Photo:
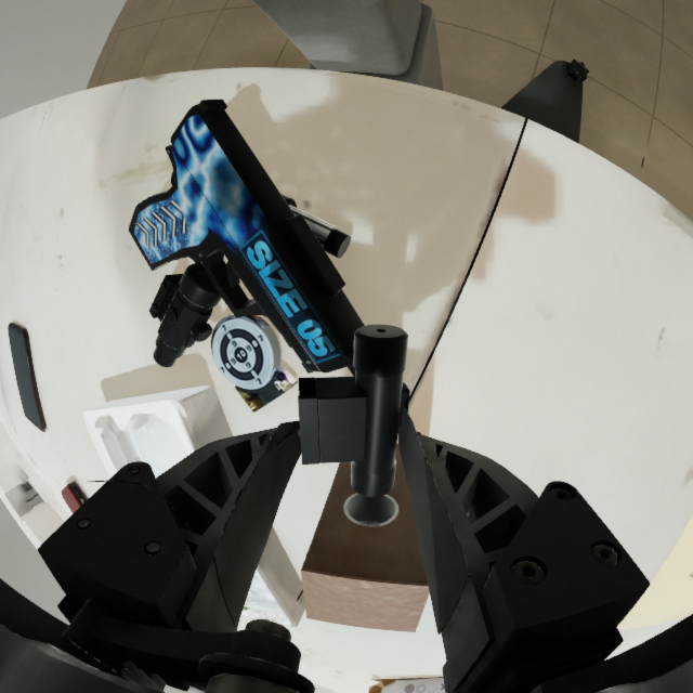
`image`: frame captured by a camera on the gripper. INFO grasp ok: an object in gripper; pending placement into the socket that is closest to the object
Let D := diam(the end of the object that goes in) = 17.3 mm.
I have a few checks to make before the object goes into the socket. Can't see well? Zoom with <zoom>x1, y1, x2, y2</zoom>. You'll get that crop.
<zoom>250, 290, 520, 560</zoom>
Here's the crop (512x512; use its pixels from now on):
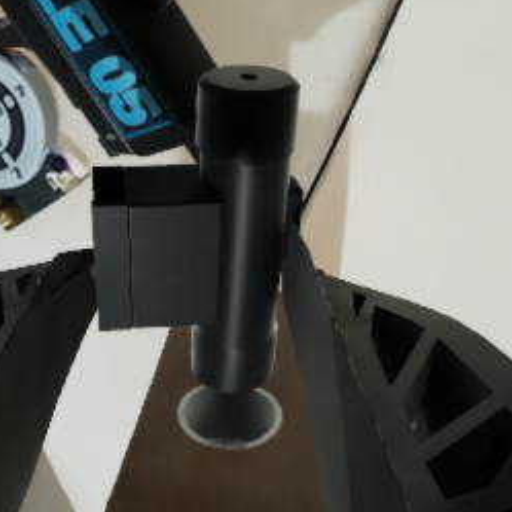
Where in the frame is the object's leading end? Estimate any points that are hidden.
(232, 368)
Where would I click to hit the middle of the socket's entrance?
(229, 413)
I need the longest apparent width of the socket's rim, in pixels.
92
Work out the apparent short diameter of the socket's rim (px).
60
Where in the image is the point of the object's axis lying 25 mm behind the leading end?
(238, 272)
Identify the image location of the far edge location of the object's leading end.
(233, 342)
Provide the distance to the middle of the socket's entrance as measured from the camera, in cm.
15.6 cm
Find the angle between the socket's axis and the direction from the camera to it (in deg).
48
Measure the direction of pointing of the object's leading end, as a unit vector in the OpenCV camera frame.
[-0.01, 0.94, 0.33]
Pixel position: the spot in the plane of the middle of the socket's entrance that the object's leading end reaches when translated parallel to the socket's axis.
(227, 425)
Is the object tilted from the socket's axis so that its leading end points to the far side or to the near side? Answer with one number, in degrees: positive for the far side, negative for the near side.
4
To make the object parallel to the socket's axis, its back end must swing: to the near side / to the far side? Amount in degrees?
4 deg to the far side
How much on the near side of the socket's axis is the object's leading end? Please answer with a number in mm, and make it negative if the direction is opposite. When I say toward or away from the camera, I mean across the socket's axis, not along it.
4.3
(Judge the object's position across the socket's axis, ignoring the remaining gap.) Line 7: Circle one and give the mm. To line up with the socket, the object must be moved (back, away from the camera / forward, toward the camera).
Back, away from the camera, 4.3 mm
